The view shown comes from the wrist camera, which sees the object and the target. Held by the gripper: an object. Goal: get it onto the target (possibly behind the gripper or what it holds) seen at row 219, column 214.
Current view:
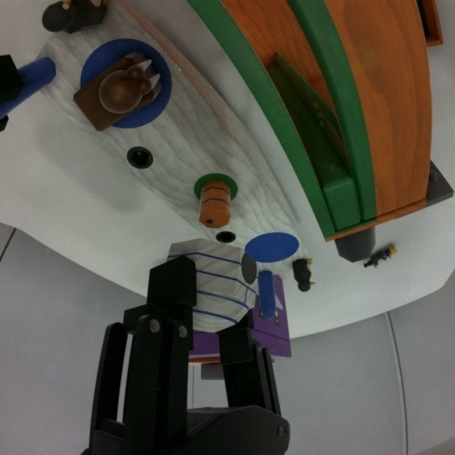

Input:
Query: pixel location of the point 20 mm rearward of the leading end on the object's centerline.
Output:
(204, 304)

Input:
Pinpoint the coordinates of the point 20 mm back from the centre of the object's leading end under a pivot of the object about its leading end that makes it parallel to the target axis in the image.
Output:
(212, 303)

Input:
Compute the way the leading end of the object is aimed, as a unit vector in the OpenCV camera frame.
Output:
[0.15, -0.84, 0.52]

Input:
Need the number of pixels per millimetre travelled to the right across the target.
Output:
2.1

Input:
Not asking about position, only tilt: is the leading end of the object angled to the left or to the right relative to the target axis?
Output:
right

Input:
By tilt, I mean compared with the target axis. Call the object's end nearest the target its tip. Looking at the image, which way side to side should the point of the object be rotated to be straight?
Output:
Left

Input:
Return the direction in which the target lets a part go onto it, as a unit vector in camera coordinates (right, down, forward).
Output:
[-0.02, -0.78, 0.62]

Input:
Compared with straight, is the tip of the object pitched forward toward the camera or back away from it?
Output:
The tip is pitched forward toward the camera.

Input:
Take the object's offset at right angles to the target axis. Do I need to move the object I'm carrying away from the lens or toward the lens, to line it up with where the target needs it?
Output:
I need to move it toward the lens.

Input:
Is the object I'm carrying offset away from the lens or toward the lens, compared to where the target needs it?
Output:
It's offset away from the lens.

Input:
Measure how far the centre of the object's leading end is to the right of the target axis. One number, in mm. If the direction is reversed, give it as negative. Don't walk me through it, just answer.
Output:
-0.3

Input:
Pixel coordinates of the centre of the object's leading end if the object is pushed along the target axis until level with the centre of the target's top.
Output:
(213, 224)

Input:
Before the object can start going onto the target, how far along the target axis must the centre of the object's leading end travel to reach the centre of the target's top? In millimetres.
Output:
21.1 mm

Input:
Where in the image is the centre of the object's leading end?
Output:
(213, 260)
